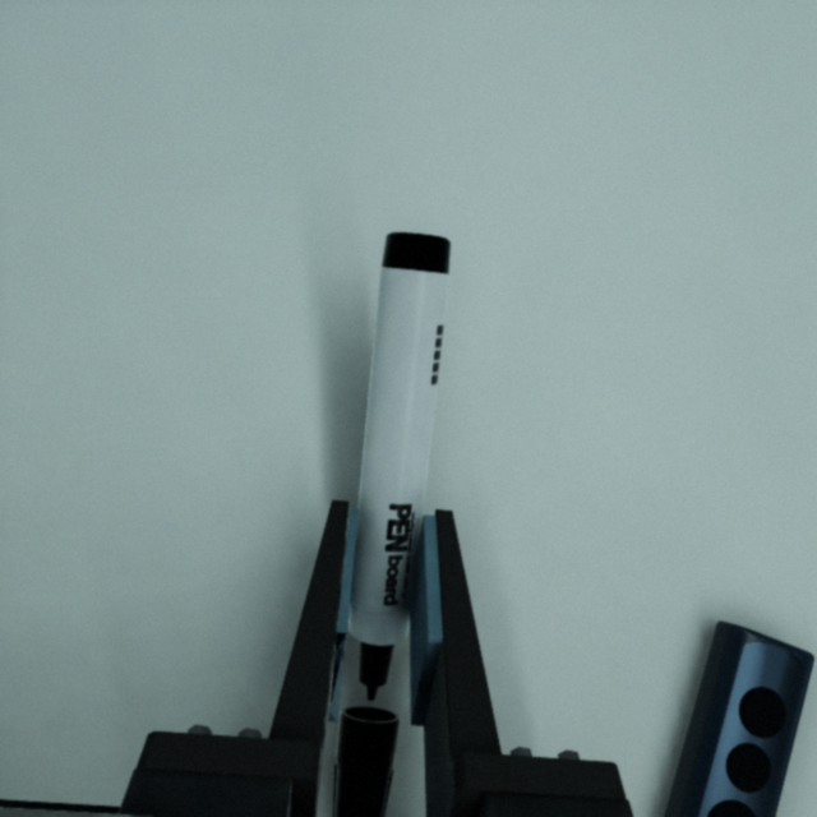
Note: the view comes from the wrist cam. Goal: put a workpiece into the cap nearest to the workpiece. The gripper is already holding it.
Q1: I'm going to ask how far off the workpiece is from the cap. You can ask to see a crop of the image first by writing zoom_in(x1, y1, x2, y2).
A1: zoom_in(290, 610, 440, 760)
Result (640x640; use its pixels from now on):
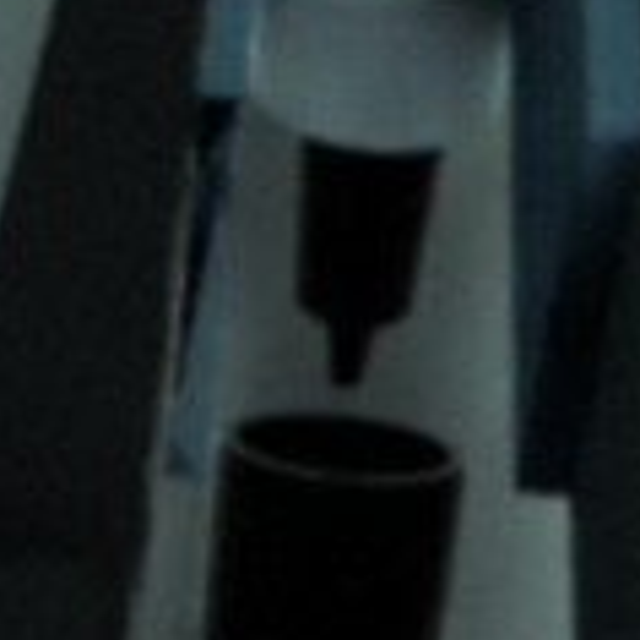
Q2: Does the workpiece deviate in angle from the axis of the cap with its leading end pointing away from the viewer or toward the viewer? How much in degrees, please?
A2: 20° away
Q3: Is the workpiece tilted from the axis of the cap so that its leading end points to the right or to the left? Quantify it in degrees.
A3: 1° right
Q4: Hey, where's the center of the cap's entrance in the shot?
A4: x=342, y=444
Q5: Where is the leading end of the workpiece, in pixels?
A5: x=345, y=378
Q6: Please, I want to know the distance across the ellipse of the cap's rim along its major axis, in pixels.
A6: 214
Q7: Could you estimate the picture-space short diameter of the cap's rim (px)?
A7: 59
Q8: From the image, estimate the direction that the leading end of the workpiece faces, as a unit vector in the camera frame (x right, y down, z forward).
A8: [-0.10, 0.98, 0.18]
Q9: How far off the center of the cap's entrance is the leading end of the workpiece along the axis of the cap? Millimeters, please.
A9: 4 mm
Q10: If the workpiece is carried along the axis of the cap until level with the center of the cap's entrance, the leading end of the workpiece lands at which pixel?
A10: x=337, y=444
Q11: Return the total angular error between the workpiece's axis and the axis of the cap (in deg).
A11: 20
